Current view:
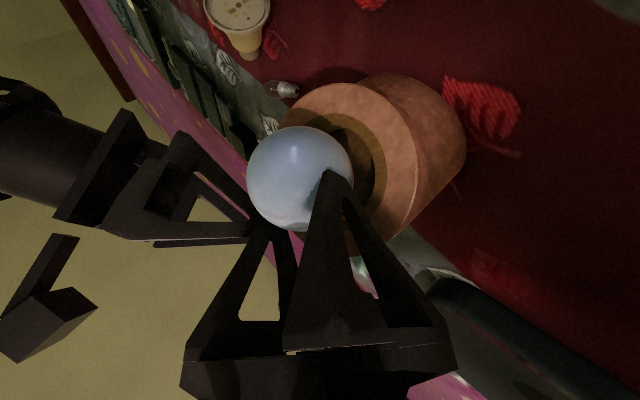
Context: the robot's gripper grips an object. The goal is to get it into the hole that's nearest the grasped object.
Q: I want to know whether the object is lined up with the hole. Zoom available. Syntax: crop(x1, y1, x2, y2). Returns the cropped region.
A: crop(230, 60, 450, 280)
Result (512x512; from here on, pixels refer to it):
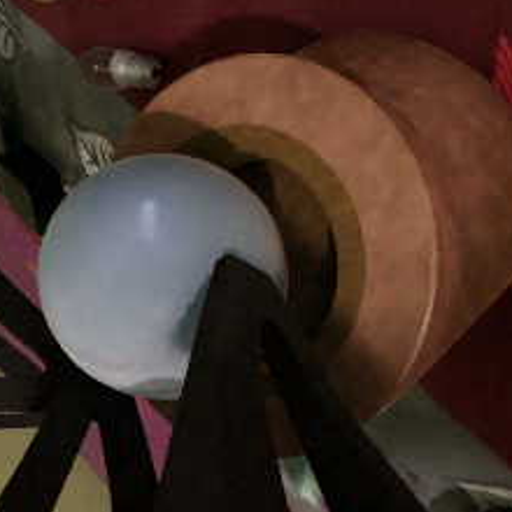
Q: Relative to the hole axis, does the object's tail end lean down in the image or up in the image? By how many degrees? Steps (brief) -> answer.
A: Leading end at [193, 273]
30 mm back along its center line: [113, 285]
If it were straight, that would be at [113, 282]
The difference has a component of 3.2 px down in the image
At about 4.45 px/mm, that's 3.2 / 4.45 = 0.7 mm
Its tail end leans asin(0.7 / 30) = 1° that way, so its leading end points up in the image
So: down, 1 degree
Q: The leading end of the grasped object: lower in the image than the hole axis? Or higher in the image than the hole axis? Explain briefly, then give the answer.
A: Leading end at [193, 273], hole at [231, 266]
Gap along the axis ≈ 10.0 mm
Pushed straight in, it lands at [214, 271]
Its miss has a component of 3.7 px down in the image
Scale that way ≈ 3.63 px/mm
Offset = 3.7 / 3.63 = 1.0 mm
So: lower
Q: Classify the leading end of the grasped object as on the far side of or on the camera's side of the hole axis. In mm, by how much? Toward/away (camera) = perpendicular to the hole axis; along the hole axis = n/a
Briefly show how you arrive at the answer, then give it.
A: Leading end at [193, 273], hole at [231, 266]
Gap along the axis ≈ 10.0 mm
Pushed straight in, it lands at [214, 271]
Its miss has a component of 16.6 px away from the camera
Scale that way ≈ 3.0 px/mm
Offset = 16.6 / 3.0 = 5.5 mm
So: far side, 5.5 mm
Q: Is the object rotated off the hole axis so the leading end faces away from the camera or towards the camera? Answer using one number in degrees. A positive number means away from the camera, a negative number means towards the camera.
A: 0
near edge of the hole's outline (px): [337, 255]
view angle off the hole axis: 33 degrees
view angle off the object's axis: 37 degrees
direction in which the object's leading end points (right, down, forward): [0.58, -0.16, 0.80]
